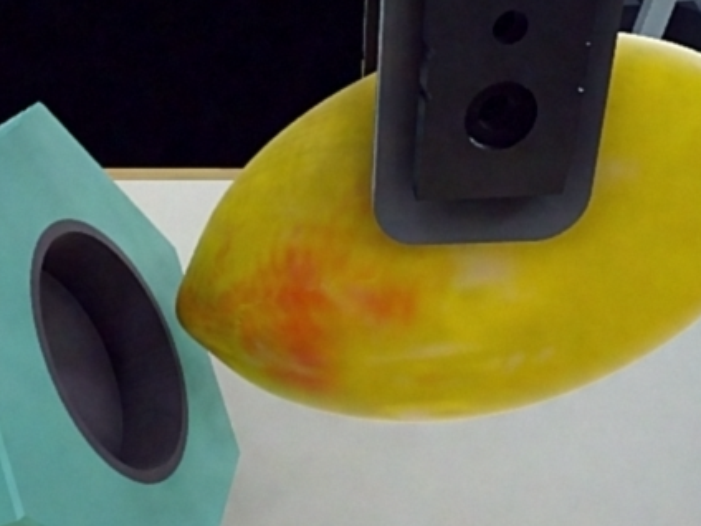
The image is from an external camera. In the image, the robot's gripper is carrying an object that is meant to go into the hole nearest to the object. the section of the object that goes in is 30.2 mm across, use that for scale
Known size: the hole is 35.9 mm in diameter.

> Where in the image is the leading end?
[176, 315]

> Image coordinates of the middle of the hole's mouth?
[118, 349]

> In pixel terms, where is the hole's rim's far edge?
[165, 329]

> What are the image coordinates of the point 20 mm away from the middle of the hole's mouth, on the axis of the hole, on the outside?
[246, 297]

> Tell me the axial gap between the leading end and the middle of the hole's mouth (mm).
3.3

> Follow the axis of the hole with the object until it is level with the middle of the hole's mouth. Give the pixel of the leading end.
[158, 322]

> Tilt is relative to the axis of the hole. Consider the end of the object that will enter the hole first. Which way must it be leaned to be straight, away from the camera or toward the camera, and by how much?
Away from the camera, 11°

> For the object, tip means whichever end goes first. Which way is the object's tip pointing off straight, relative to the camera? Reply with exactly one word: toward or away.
toward

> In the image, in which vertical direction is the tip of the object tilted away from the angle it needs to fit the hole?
Up

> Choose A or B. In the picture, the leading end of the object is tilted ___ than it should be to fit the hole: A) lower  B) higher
B

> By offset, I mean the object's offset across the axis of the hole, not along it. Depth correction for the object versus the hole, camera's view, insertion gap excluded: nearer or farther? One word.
nearer
